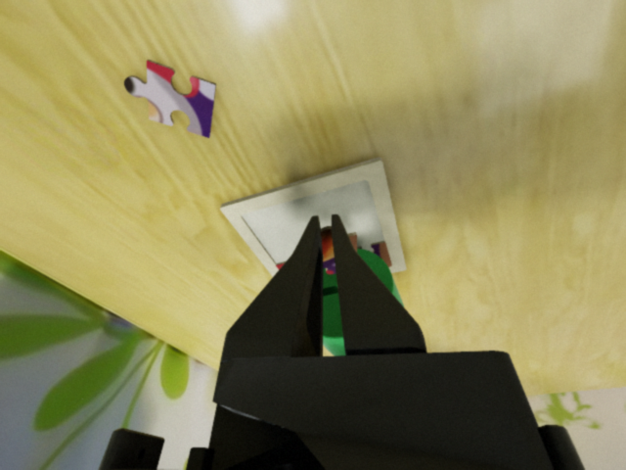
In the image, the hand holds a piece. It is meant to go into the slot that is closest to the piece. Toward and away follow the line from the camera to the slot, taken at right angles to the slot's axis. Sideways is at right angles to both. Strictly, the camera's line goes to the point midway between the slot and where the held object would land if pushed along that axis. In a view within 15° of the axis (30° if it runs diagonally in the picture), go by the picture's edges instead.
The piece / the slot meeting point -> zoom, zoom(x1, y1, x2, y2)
zoom(230, 180, 390, 340)
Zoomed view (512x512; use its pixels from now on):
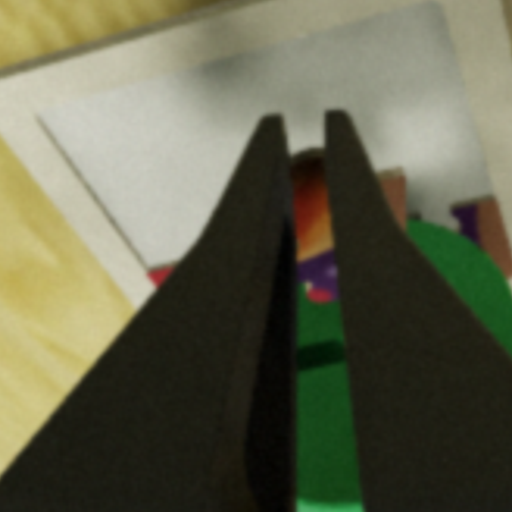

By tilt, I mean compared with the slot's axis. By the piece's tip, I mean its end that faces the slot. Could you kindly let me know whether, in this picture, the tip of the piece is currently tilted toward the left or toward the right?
The tip is tilted toward the left.

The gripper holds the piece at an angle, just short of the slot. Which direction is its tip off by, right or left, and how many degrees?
Left, 10 degrees

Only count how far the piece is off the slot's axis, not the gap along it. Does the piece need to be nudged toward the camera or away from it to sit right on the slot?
Toward it

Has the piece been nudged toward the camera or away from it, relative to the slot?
Away from it

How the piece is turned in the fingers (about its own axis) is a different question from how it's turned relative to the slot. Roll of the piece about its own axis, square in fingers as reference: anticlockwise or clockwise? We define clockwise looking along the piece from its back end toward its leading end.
Anticlockwise

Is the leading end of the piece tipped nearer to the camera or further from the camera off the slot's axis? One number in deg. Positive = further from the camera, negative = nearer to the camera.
16

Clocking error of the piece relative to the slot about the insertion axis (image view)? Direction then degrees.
CCW 8 deg

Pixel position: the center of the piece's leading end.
(332, 296)

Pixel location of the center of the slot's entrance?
(355, 346)

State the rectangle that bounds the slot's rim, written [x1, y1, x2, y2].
[278, 316, 437, 376]

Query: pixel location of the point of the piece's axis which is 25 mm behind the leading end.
(322, 234)

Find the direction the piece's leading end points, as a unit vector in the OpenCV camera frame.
[0.13, 0.54, 0.83]

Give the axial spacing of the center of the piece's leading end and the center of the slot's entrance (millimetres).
11.6 mm

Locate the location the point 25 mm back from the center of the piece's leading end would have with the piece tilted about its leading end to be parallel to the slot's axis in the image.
(284, 219)

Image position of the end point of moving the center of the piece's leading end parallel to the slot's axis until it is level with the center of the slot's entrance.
(352, 328)
